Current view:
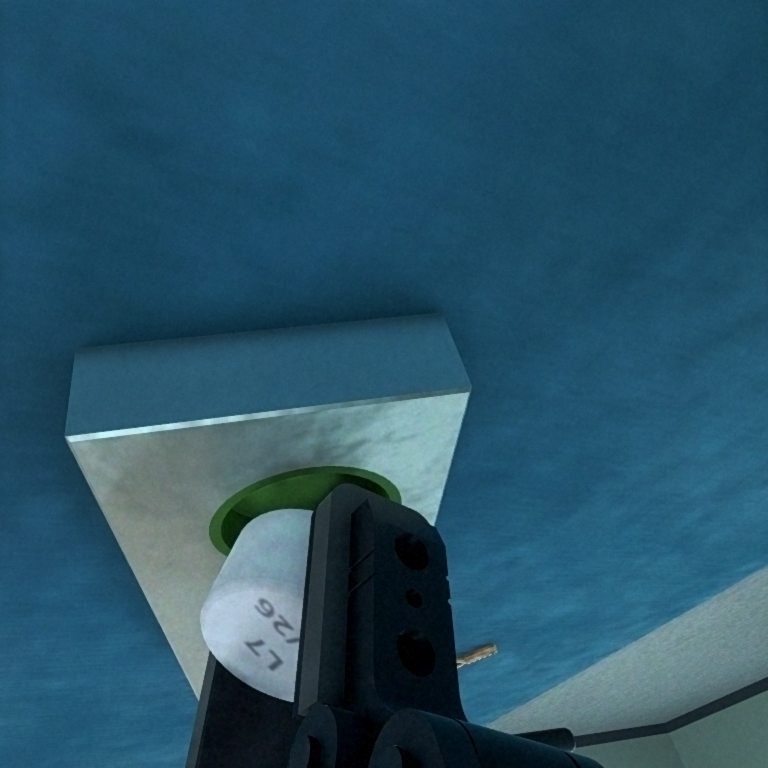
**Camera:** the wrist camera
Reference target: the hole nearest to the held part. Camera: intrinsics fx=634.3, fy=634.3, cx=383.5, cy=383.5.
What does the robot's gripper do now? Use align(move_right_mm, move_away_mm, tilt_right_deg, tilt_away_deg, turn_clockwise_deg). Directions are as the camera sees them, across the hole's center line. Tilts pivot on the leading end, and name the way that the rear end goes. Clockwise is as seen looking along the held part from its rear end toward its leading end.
align(0.4, 0.4, 25, 19, 0)
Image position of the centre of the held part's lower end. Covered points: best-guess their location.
(314,571)
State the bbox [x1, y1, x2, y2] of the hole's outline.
[220, 473, 390, 562]
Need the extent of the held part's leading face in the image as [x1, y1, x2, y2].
[236, 507, 396, 628]
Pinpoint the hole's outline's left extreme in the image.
(222,538)
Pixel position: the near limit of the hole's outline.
(301,475)
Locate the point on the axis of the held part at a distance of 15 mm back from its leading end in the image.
(287,637)
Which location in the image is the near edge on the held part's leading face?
(316,510)
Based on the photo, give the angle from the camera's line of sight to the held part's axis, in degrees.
51°
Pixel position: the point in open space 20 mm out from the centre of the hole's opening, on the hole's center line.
(323,617)
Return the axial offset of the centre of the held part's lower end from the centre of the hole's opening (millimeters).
11 mm
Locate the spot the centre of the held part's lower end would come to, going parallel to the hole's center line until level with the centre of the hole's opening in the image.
(306,521)
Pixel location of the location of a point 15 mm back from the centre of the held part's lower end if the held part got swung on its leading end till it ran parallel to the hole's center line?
(327,650)
